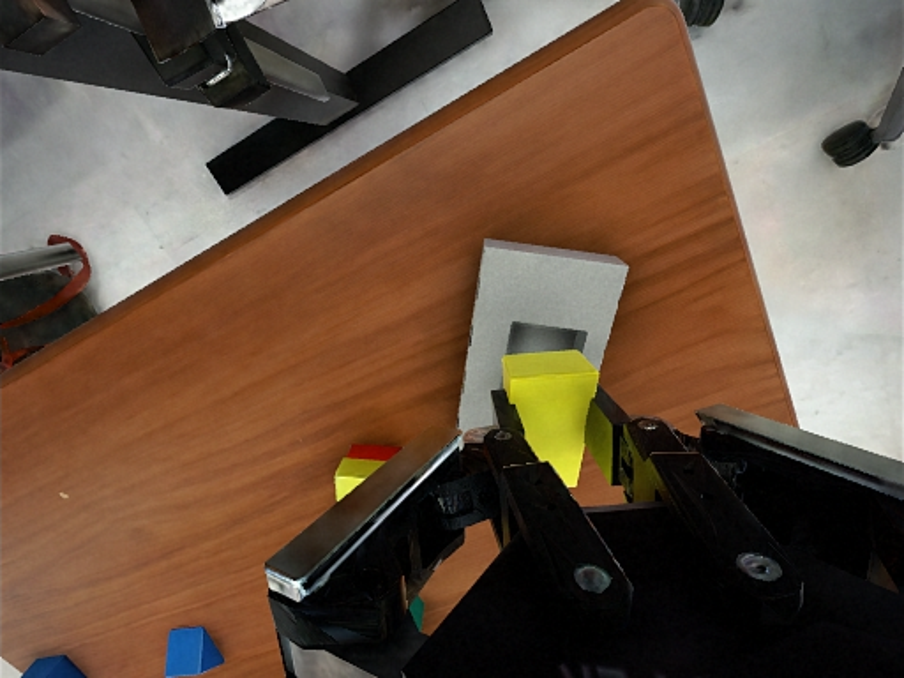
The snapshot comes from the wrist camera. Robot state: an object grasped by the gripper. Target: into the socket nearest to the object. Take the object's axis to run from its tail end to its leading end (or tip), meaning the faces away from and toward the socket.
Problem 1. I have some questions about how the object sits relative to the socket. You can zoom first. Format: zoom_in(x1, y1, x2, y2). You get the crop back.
zoom_in(440, 290, 710, 560)
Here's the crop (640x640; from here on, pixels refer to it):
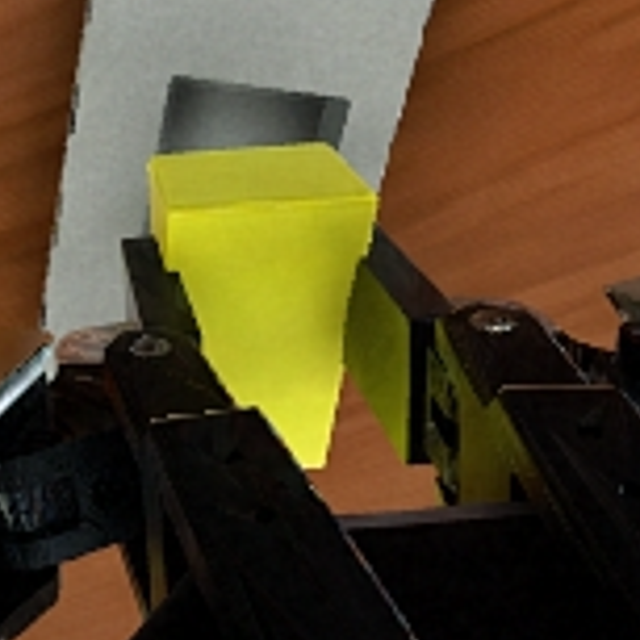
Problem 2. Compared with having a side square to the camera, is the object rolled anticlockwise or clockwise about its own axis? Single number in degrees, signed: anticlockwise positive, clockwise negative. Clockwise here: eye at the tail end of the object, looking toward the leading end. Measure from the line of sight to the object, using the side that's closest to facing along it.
-20
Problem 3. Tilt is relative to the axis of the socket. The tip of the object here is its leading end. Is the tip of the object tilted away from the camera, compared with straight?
Yes
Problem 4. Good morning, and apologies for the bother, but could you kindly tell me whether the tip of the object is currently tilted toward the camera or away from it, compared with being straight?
Away
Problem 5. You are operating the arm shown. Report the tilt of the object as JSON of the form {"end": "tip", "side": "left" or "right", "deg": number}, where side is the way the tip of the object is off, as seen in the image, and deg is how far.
{"end": "tip", "side": "left", "deg": 6}
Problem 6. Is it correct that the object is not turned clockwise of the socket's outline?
Yes
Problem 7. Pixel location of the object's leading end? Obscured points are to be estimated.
[240, 312]
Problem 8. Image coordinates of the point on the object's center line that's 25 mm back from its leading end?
[273, 387]
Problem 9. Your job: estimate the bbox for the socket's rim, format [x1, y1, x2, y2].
[117, 74, 351, 381]
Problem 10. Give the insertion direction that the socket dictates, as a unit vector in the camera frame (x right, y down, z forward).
[0.07, -0.39, 0.92]
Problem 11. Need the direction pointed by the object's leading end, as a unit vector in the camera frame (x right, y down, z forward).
[0.00, -0.26, 0.96]
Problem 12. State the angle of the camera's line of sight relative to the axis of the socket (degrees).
30°
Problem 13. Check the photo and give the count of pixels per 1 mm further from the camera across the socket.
4.5
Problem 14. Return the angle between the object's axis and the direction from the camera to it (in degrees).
28°
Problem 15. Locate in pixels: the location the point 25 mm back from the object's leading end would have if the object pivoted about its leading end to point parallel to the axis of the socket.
[260, 406]
